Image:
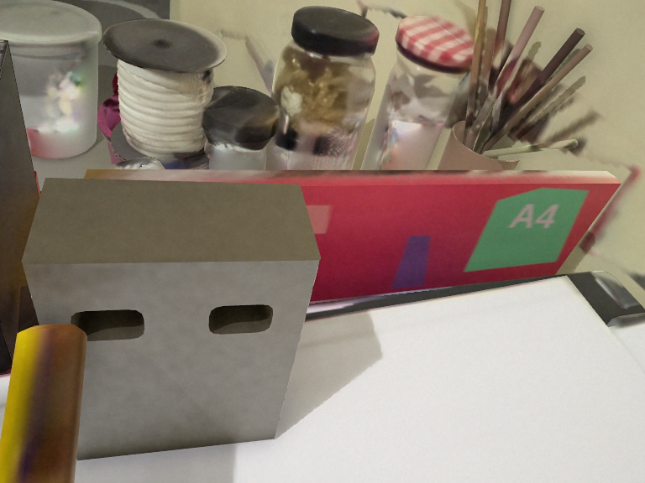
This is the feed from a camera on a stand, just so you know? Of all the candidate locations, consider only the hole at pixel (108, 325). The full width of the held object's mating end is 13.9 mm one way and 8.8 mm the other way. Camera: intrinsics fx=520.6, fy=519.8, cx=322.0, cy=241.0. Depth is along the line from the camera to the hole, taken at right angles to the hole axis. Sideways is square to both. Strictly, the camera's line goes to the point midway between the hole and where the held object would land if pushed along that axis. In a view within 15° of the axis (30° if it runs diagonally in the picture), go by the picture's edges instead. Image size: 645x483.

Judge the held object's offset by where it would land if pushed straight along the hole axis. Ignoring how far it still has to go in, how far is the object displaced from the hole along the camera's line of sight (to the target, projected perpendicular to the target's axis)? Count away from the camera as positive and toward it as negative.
-6.3 mm

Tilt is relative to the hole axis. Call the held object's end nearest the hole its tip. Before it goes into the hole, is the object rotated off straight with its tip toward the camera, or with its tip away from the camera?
It's rotated with its tip toward the camera.

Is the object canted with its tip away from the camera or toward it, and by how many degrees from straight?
Tip toward the camera, 16°

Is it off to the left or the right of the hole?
left

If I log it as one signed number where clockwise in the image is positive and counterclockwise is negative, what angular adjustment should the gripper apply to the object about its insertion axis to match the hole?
3°

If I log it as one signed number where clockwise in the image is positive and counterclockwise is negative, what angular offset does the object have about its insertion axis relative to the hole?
-3°

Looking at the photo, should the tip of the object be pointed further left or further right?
It should be pointed further right.

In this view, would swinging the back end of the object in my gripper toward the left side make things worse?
No

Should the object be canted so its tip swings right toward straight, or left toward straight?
Right
